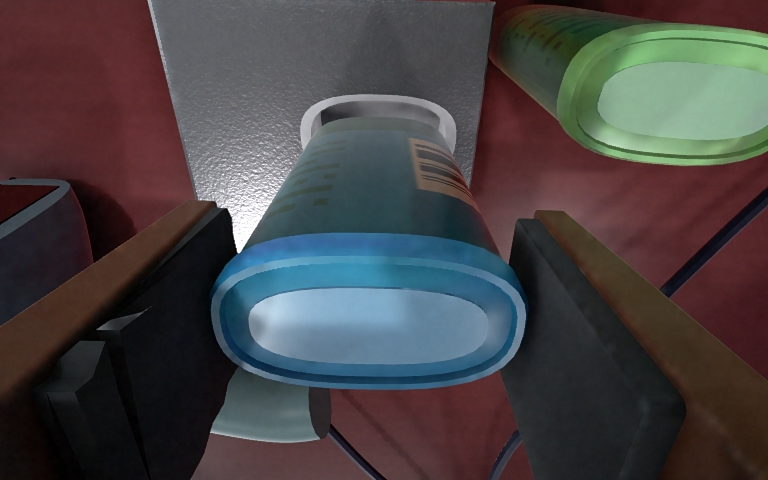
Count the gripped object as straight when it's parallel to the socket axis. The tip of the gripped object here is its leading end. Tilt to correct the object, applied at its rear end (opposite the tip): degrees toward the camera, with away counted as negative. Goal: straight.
-5°

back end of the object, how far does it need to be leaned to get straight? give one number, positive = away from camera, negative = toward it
+5°

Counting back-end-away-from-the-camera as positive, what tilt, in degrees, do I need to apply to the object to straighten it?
5 degrees

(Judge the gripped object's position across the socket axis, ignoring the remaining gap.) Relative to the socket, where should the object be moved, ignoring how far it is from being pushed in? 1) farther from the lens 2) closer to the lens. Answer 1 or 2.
2
